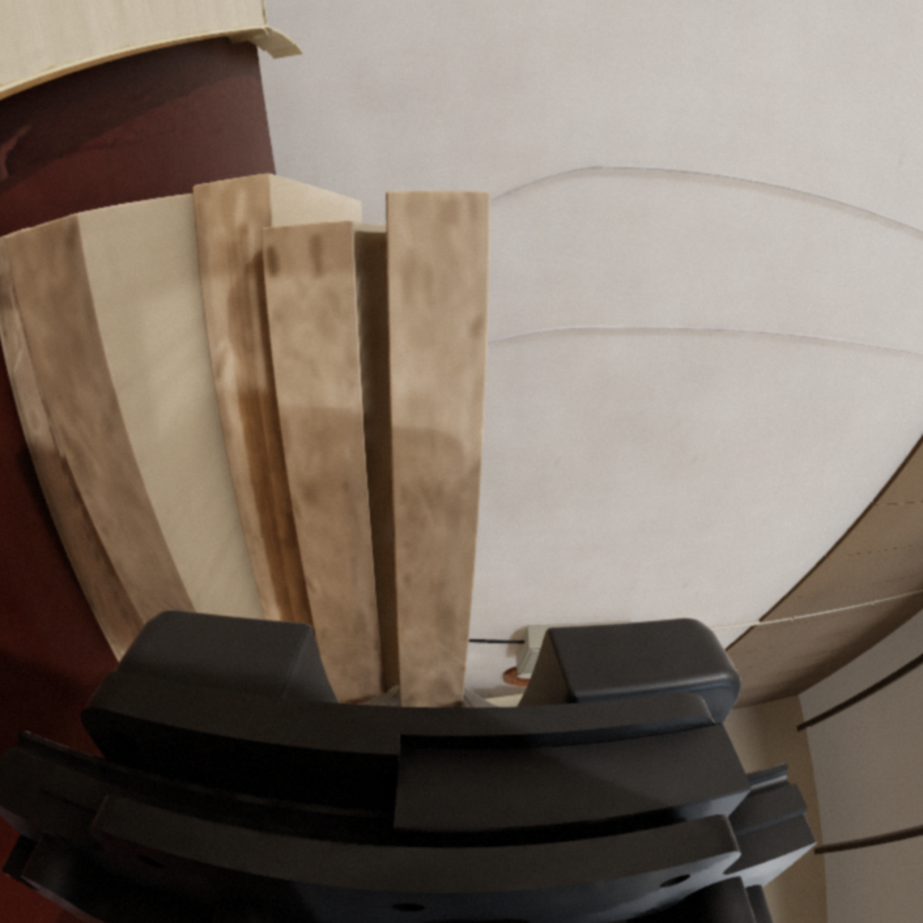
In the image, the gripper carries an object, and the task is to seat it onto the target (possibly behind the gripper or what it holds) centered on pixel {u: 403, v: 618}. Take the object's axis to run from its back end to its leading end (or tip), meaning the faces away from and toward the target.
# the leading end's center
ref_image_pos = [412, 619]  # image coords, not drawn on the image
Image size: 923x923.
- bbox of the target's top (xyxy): [353, 217, 416, 868]
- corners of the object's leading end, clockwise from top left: [385, 190], [418, 218], [419, 714], [407, 875]
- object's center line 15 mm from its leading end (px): [452, 620]
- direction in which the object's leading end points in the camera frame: [-1.00, -0.02, 0.06]
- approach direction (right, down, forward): [-1.00, -0.01, 0.07]
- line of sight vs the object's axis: 87 degrees
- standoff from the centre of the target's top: 4 mm
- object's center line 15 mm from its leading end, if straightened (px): [452, 620]
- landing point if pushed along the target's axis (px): [402, 619]

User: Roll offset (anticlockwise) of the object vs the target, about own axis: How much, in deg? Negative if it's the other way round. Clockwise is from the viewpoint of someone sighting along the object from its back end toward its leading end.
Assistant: -1

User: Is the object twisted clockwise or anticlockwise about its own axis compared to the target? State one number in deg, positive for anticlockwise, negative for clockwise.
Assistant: -1

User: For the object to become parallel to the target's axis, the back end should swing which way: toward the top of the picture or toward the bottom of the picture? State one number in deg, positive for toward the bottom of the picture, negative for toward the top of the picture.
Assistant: -1

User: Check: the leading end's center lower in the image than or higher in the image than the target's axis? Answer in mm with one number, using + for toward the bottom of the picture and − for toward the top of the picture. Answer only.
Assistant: 0

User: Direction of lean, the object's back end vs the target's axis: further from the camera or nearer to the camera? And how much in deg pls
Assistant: further, 1 degree

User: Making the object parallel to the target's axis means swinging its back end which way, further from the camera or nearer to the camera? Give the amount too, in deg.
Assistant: nearer, 1 degree

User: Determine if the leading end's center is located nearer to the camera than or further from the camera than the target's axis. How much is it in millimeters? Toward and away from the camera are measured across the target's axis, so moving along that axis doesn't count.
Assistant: Can't tell exactly from this view: probably between 15 mm nearer and 13 mm further. A closer look or another angle would help.
